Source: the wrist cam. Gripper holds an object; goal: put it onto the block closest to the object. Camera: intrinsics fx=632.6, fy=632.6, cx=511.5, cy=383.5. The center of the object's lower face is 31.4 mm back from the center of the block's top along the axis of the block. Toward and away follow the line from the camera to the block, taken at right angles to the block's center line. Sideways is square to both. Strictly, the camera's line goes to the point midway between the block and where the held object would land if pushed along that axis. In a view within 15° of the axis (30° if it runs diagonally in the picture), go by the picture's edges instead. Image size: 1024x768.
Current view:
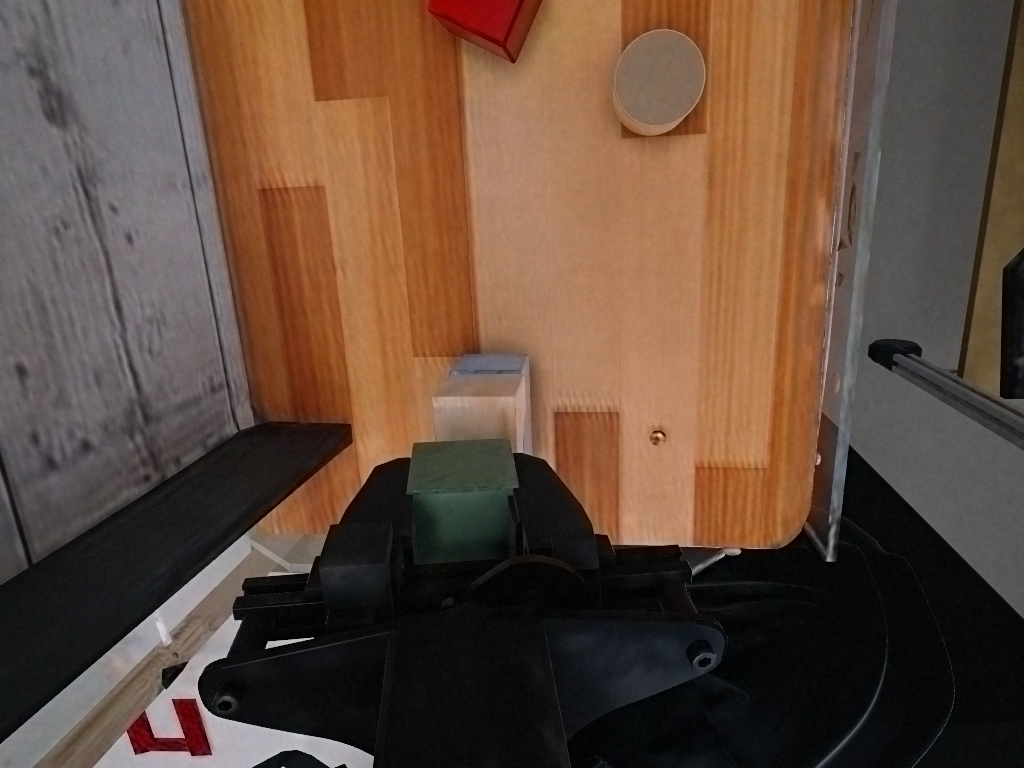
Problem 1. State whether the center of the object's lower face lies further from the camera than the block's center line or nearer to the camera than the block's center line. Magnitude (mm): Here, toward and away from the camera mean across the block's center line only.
Further, 0.7 mm

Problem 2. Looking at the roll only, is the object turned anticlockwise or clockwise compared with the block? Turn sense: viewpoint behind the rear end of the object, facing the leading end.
Clockwise

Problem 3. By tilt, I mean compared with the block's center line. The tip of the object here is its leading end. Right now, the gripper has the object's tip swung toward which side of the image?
Left

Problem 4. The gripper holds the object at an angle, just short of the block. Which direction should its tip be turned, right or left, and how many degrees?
Right, 13 degrees

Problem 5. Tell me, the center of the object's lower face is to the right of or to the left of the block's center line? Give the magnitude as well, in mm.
Right, 3.2 mm

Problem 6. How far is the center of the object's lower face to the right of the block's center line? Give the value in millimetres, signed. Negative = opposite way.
3.2
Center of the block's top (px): (475, 439)
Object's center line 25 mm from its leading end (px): (465, 531)
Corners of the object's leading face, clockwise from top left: (412, 441), (509, 437), (511, 524), (419, 529)
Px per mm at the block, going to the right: 2.9
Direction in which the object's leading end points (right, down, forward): [-0.09, -0.35, 0.93]
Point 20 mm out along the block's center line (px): (463, 462)
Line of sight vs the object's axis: 29°
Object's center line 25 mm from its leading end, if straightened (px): (443, 525)
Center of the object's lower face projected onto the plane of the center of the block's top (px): (482, 445)
